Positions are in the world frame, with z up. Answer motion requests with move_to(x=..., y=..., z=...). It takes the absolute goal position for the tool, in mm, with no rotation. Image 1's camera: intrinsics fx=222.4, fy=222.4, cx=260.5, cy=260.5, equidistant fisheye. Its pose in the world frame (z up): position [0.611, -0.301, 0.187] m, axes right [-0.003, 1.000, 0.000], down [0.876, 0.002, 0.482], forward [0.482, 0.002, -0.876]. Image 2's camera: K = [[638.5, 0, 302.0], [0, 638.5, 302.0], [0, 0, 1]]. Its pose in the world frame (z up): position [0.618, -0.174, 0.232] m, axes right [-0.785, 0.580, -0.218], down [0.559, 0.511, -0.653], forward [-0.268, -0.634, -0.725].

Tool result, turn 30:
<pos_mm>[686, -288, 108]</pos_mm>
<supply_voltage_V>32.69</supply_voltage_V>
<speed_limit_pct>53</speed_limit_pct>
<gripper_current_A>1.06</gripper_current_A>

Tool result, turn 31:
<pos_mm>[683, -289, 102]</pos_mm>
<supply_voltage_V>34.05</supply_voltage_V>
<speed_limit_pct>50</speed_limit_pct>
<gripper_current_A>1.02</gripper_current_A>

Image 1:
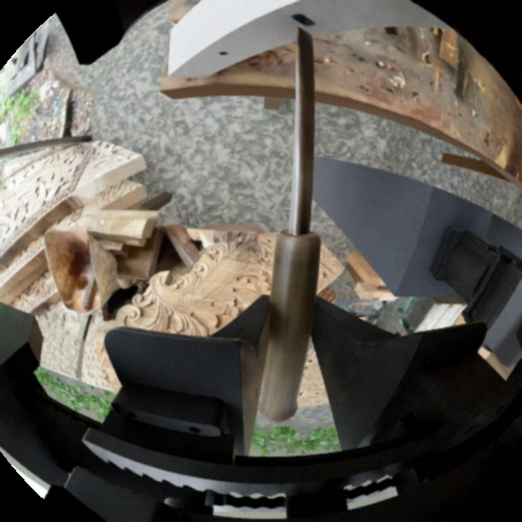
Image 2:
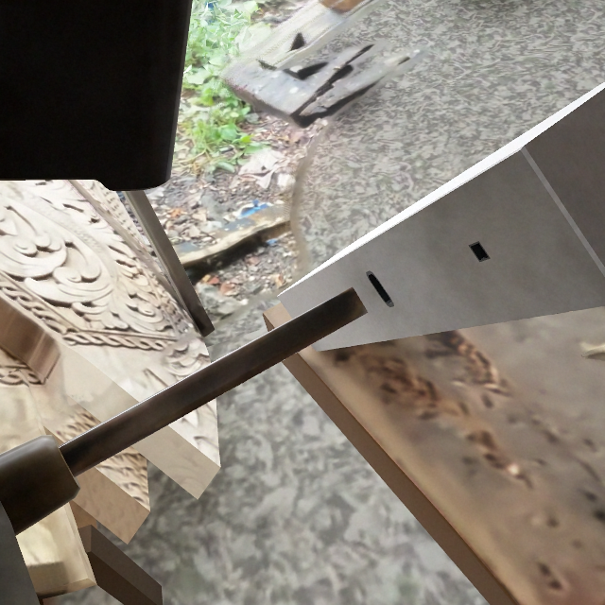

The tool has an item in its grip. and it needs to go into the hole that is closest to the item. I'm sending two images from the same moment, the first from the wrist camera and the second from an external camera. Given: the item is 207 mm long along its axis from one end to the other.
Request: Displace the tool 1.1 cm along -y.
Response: move_to(x=683, y=-300, z=102)
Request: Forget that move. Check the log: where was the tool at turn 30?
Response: [686, -288, 108]
